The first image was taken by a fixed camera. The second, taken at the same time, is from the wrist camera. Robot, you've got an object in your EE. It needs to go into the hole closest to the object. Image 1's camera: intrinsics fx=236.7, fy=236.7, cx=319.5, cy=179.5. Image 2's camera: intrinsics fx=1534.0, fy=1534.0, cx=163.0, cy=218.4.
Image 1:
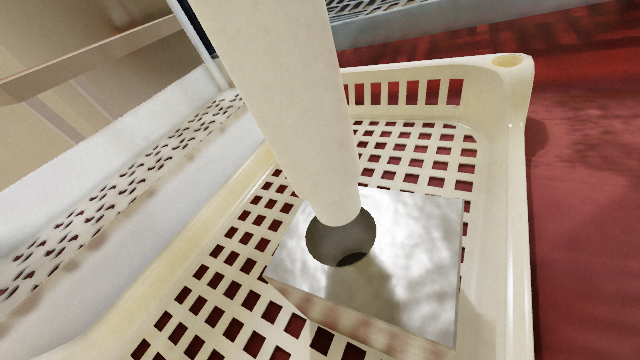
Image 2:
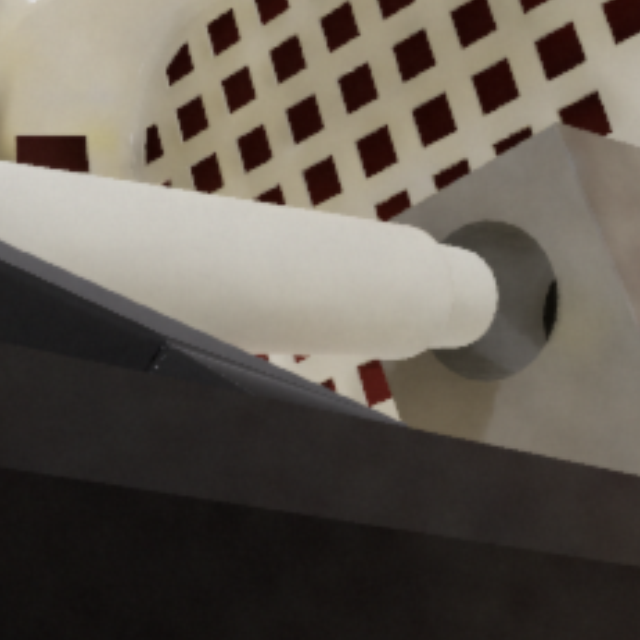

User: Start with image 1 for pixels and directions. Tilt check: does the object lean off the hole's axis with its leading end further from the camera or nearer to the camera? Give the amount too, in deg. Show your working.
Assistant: If it were straight, the object would be seen about 40° from end-on
It's seen about 39° from end-on
Its tail end leans 40 - 39 = 1° nearer to the camera, so its leading end points further from the camera
=> 1° further

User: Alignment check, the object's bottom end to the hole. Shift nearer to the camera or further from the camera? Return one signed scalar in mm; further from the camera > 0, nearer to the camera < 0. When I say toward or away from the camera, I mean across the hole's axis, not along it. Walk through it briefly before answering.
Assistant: Image 1: leading end at (337, 205), hole at (339, 231)
Image 2: leading end at (454, 297), hole at (485, 300)
Let g be the gap along the axis, d the offset away from image 1's camera, and s the offset to the right in image 1
s ≈ 2.4 mm
In image 1 it looks 7.4 mm out along the axis: 0.56 g + 0.83 d - 0.02 s = 7.4
In image 2 it looks 4.5 mm out along the axis: 0.53 g - 0.3 d - 0.79 s = 4.5
Solving: g = 12.4 mm, d = 0.6 mm
=> -0.6
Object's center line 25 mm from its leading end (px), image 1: (314, 144)
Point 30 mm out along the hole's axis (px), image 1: (314, 169)
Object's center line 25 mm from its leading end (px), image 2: (351, 287)
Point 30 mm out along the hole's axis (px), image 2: (371, 285)
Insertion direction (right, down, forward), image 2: [0.69, 0.11, 0.72]
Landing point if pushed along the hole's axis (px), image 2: (498, 303)
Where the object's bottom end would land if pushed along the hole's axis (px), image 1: (345, 227)

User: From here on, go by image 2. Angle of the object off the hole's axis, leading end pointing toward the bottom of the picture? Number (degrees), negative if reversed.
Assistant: -1
